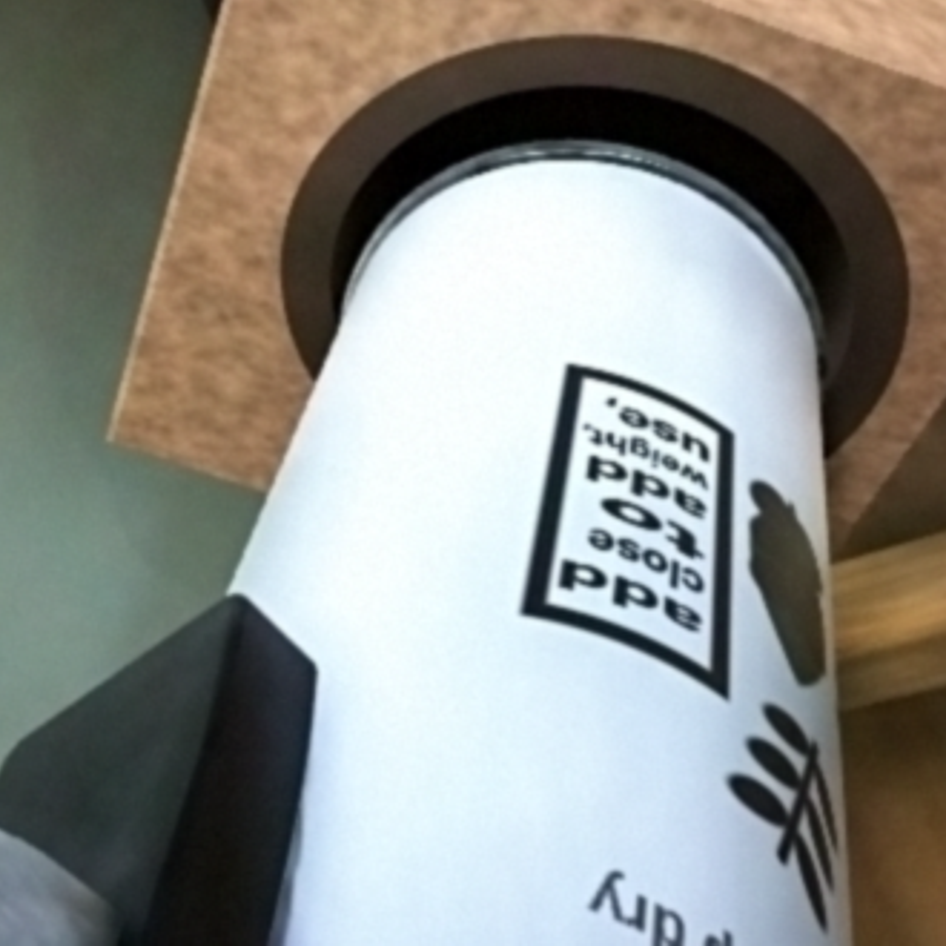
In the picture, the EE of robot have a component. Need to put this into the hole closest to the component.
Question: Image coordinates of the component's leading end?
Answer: x=578, y=357
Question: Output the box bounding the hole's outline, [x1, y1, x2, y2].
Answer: [330, 87, 853, 495]
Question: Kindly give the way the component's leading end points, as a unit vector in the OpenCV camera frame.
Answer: [0.18, -0.48, 0.86]
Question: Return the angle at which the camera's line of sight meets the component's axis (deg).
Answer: 32.7
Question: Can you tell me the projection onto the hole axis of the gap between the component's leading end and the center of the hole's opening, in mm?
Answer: 7.1
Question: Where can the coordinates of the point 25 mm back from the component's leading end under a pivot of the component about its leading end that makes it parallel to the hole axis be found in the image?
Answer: x=560, y=528
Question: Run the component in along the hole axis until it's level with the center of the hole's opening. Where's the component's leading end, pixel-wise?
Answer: x=582, y=316
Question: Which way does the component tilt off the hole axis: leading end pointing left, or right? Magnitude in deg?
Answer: 2.1° right
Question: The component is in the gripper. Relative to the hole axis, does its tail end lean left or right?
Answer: left
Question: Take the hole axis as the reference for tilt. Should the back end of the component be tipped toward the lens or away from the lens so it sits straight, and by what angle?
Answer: Away from the lens, 7.7°
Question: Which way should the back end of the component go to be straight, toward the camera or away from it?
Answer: Away from the camera, by 7.7°.
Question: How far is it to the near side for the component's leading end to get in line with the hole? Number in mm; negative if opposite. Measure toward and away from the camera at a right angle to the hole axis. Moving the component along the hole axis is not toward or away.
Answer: 0.9
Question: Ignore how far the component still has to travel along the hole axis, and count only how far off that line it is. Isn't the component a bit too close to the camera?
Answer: No
